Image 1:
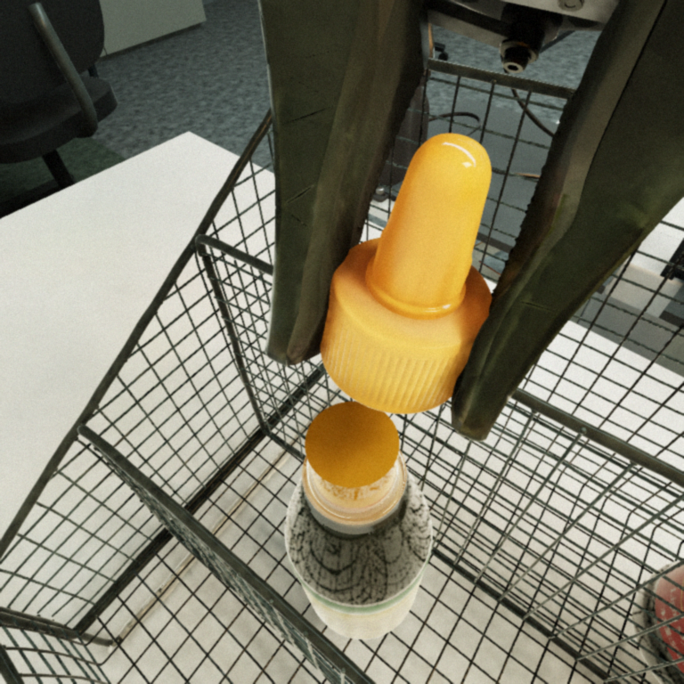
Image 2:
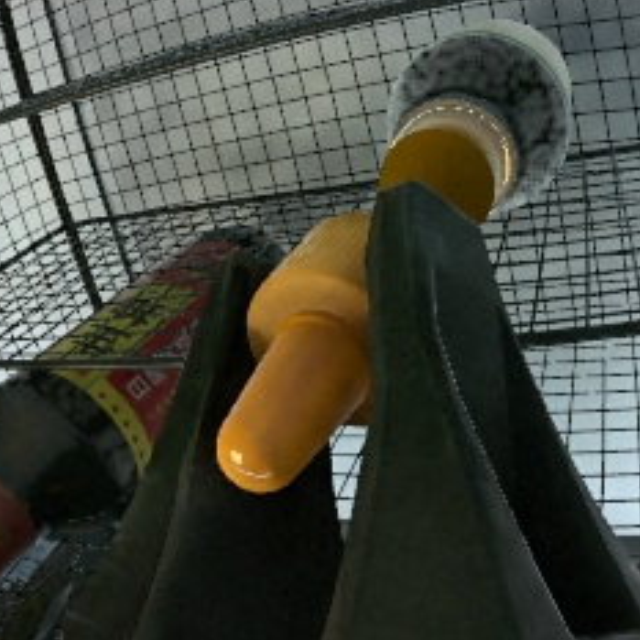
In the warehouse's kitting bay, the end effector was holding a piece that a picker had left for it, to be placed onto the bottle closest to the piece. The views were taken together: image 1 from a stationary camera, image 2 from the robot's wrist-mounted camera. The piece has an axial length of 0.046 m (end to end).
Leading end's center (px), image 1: (392, 352)
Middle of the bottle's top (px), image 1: (351, 441)
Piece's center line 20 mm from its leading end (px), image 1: (414, 283)
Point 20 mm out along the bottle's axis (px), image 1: (349, 401)
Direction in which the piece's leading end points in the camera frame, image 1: [-0.11, 0.63, 0.77]
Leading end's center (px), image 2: (375, 292)
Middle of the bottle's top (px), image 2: (436, 186)
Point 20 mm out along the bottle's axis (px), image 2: (416, 216)
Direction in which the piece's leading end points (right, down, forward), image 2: [0.39, -0.46, 0.80]
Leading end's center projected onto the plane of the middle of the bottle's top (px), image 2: (417, 227)
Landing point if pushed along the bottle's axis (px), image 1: (388, 430)

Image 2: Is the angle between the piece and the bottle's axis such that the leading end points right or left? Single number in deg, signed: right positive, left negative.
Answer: +6

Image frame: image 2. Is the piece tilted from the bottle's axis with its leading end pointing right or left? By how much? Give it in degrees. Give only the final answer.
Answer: 6° right

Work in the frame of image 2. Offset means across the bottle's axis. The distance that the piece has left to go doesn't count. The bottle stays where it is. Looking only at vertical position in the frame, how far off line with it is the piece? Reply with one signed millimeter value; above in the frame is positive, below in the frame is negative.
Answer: -9.5 mm

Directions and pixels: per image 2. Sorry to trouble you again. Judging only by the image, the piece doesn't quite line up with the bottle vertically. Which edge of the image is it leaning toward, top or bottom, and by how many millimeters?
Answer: Bottom, 9.5 mm

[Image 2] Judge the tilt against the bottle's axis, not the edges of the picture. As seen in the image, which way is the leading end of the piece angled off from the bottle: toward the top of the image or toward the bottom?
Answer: top

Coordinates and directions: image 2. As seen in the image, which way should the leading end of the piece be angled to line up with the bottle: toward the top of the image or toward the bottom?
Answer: bottom

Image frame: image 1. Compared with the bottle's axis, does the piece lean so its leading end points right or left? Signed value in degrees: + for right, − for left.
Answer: -9

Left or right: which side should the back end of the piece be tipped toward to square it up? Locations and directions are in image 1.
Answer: Left

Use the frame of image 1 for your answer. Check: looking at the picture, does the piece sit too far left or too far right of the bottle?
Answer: Too far right
